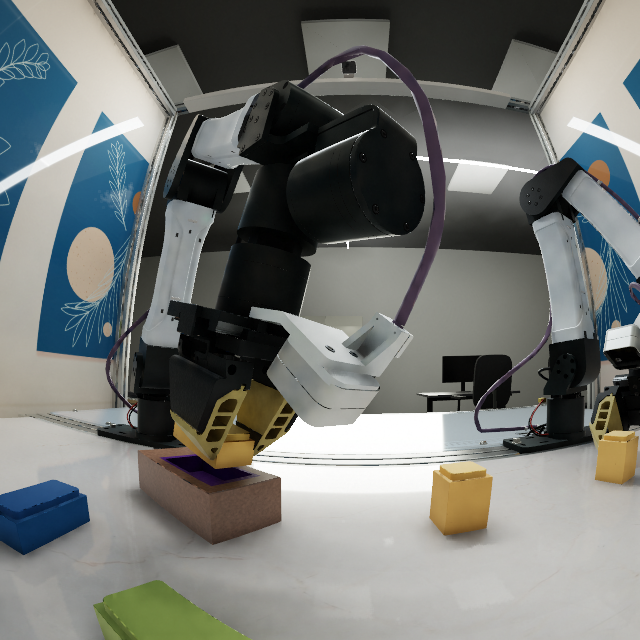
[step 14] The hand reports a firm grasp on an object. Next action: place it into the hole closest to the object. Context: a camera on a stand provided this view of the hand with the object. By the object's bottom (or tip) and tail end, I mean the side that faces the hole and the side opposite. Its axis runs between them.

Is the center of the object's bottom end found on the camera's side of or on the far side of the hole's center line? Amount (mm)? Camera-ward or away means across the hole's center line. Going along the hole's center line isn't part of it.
Hard to tell from this view: somewhere between 1.0 mm to the camera's side and 11.0 mm to the far side. I'd look again from closer, or from another side.
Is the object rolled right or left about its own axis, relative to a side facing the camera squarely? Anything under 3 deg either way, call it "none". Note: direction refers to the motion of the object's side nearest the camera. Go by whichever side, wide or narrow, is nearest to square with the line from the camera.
Right
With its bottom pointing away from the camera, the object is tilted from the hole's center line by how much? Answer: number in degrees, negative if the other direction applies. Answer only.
+7.2
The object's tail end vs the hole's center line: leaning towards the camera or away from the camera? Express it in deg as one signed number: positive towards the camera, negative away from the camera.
+7.2
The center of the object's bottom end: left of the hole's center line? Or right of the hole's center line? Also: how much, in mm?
Right, 3.3 mm
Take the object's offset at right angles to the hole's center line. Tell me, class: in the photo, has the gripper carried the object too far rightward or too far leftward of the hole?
It has carried it too far rightward.
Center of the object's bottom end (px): (209, 450)
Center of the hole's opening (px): (205, 467)
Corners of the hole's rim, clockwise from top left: (164, 458), (202, 454), (253, 474), (210, 483)
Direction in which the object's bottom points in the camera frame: [-0.19, 0.98, -0.11]
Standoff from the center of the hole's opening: 12.2 mm
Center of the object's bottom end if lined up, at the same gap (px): (205, 451)
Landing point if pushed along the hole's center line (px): (209, 465)
